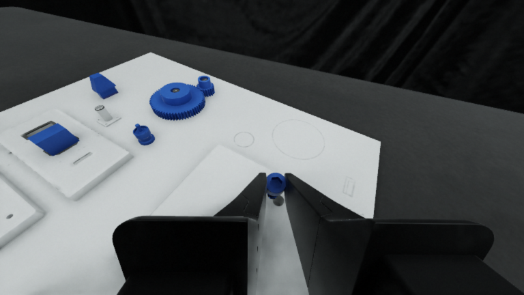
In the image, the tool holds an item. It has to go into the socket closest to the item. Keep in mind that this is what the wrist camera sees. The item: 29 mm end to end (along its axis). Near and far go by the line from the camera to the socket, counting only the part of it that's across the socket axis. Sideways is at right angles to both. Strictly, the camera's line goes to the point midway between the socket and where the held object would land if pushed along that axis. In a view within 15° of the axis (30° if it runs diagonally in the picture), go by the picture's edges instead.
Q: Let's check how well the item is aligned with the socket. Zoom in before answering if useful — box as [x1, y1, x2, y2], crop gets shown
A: [220, 130, 320, 230]
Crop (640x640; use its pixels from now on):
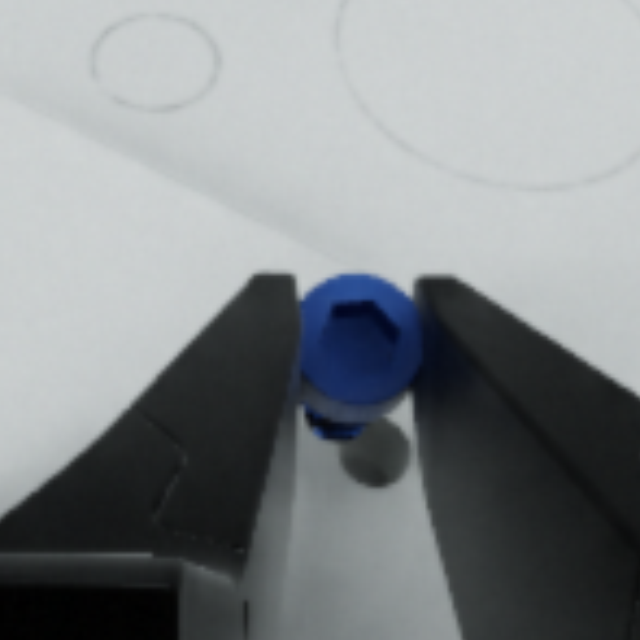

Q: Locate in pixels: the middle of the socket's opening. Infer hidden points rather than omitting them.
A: (374, 450)

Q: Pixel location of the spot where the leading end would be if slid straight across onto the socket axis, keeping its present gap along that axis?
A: (386, 420)

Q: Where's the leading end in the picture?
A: (336, 406)

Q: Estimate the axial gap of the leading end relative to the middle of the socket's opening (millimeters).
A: 9.1

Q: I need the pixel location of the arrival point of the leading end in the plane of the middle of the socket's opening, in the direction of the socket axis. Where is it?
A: (327, 436)

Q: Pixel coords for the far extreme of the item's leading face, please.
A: (348, 373)

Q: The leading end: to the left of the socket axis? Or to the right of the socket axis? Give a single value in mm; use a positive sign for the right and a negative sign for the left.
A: -6.0

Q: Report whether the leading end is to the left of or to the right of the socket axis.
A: left

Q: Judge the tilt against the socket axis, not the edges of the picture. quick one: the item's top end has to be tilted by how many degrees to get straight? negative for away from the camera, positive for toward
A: -11.2°

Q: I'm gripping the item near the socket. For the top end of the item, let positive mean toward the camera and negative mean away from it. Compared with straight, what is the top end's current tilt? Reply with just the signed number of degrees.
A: 11.2

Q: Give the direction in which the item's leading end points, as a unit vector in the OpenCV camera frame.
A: [-0.02, 0.47, 0.88]

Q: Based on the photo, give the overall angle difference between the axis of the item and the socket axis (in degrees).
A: 11.2
